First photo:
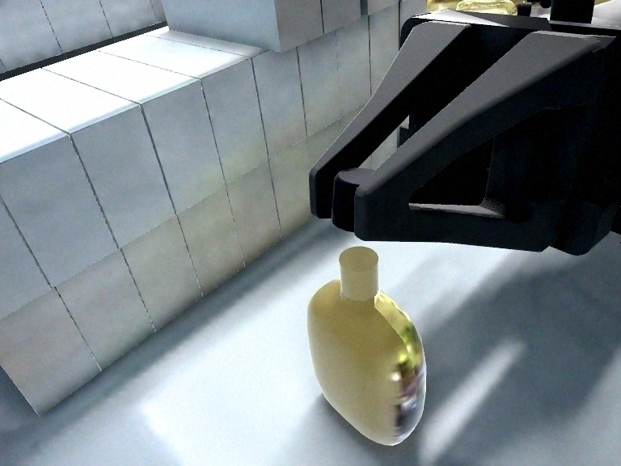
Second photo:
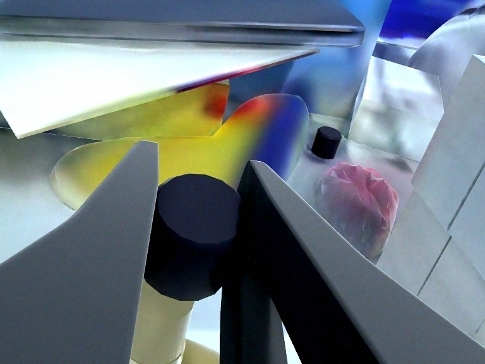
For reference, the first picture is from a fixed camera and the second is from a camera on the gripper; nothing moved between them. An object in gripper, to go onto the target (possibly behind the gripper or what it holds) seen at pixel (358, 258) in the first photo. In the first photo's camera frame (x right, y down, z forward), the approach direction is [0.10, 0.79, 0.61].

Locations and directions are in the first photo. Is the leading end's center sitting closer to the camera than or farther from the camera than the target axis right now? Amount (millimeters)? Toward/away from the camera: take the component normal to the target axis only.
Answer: 3.2 mm farther

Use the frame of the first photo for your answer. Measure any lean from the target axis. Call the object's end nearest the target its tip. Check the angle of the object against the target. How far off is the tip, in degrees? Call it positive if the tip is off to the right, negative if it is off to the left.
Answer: -8°

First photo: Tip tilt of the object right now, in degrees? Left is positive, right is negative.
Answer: +8°

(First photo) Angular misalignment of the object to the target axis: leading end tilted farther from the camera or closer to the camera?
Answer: closer
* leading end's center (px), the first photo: x=357, y=222
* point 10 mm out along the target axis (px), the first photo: x=357, y=231
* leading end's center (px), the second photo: x=183, y=261
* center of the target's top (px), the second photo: x=162, y=296
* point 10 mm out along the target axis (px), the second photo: x=170, y=253
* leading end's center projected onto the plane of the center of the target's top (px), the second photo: x=173, y=308
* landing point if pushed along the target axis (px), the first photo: x=359, y=251
